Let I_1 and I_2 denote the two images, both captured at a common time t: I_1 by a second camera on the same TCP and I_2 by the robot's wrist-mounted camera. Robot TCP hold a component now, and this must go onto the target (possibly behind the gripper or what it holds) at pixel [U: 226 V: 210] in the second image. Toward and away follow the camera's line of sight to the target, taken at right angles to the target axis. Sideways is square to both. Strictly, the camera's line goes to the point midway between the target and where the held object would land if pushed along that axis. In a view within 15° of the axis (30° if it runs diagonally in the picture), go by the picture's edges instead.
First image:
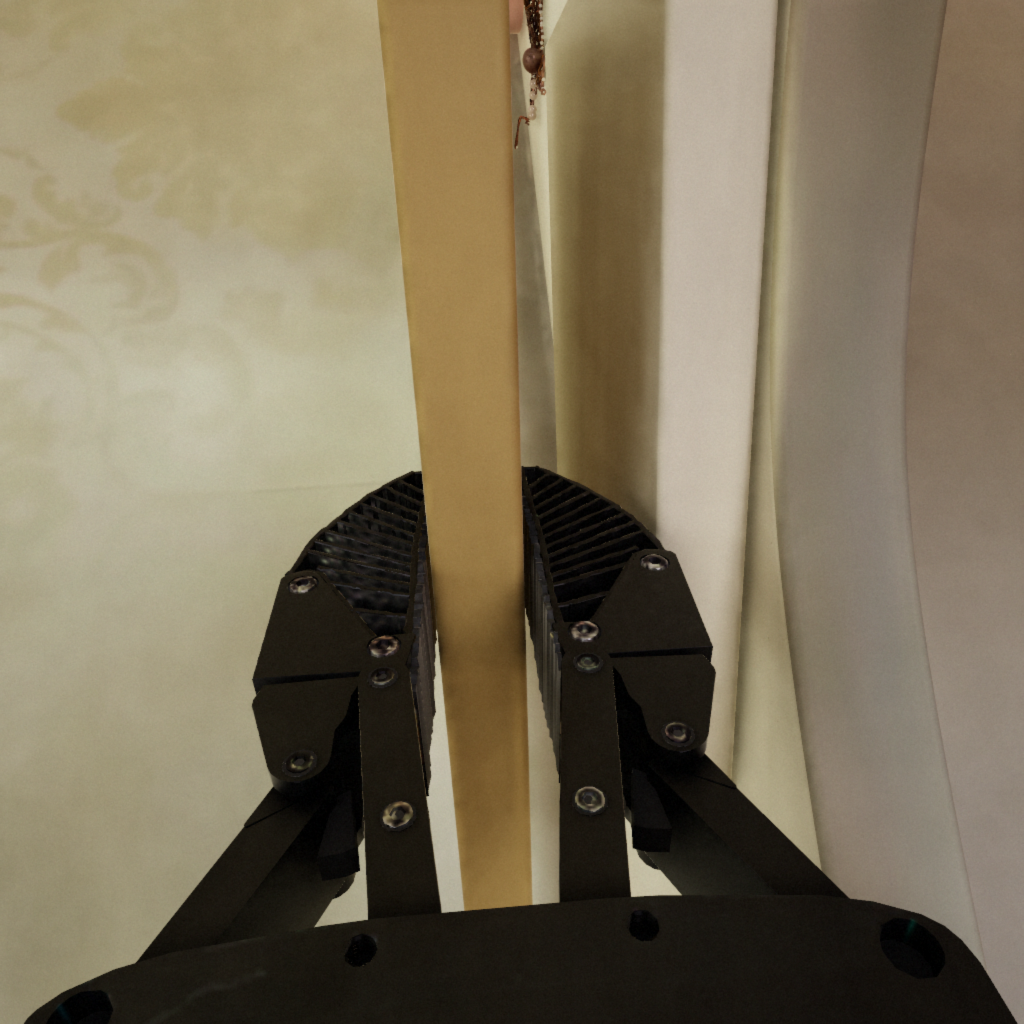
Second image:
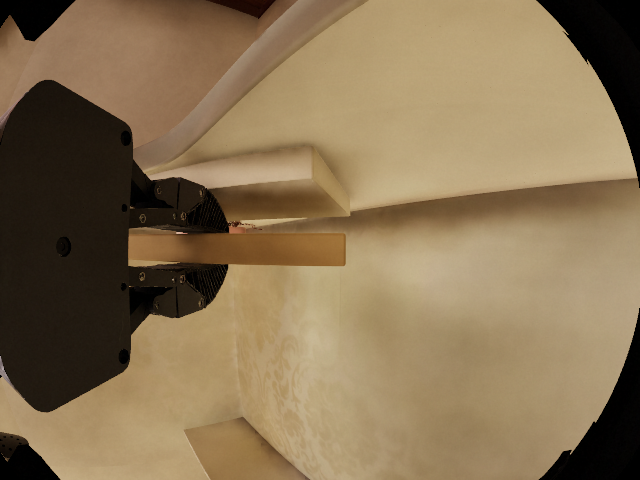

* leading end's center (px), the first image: (501, 439)
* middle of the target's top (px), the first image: (588, 388)
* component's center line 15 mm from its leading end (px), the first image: (449, 442)
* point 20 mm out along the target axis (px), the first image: (522, 392)
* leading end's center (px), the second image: (227, 238)
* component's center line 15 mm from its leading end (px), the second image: (227, 255)
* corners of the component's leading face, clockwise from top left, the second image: (87, 235), (345, 232), (344, 240), (182, 240)
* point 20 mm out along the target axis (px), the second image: (225, 231)
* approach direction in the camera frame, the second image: [0.00, -1.00, 0.05]
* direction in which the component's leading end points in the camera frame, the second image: [0.00, -1.00, 0.03]
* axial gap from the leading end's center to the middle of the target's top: 27.5 mm
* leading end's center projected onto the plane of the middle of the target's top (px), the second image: (228, 207)
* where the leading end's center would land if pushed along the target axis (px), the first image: (596, 432)
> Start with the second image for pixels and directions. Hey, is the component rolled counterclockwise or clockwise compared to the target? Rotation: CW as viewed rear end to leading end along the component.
clockwise
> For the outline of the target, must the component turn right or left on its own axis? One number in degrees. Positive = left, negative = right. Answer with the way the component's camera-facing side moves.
9.2
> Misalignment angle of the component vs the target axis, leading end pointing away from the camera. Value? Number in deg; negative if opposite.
-1.2
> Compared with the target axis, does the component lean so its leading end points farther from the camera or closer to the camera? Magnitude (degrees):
closer, 1.2°
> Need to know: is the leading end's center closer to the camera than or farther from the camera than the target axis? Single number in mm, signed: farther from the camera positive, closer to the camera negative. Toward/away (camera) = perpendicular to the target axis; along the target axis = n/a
-16.1
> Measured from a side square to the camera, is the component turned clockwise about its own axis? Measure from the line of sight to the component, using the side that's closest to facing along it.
no
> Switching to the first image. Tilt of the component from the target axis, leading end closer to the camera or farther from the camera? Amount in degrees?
closer, 1.0°
